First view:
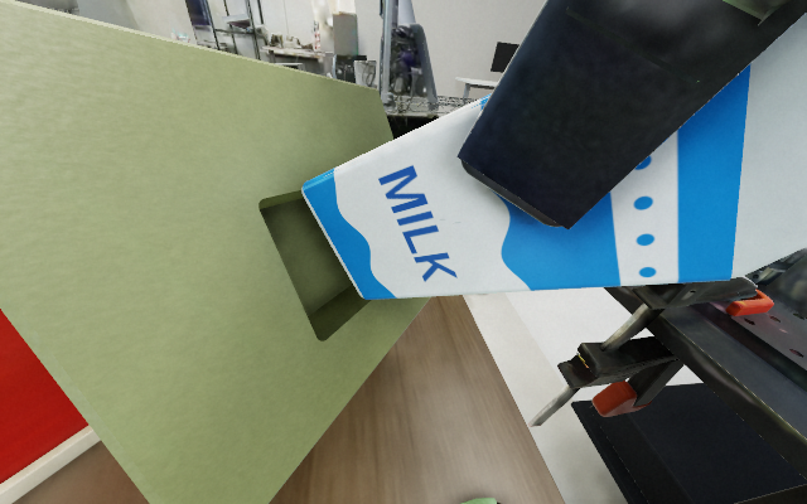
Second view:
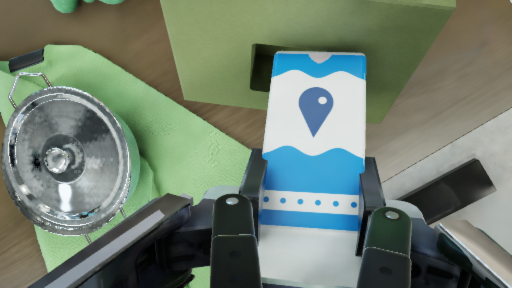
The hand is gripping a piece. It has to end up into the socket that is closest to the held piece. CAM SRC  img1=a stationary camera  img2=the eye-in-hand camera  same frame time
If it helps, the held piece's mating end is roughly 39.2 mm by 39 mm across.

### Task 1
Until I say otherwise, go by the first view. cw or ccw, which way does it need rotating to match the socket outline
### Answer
cw
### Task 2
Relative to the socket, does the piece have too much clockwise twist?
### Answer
No.
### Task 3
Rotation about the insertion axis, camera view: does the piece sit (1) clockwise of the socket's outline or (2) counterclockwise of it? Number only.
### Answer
2
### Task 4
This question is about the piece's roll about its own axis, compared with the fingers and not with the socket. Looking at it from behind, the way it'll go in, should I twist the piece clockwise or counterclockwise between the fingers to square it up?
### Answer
clockwise
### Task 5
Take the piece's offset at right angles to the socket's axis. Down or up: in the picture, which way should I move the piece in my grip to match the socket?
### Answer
down
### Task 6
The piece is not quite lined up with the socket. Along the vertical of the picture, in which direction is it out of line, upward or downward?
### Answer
Upward
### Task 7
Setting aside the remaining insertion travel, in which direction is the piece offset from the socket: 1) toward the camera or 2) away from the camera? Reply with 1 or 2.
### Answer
2
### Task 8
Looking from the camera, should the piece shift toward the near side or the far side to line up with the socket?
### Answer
Near side
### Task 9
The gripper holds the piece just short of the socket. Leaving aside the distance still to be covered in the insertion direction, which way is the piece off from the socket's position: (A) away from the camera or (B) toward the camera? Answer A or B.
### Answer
A
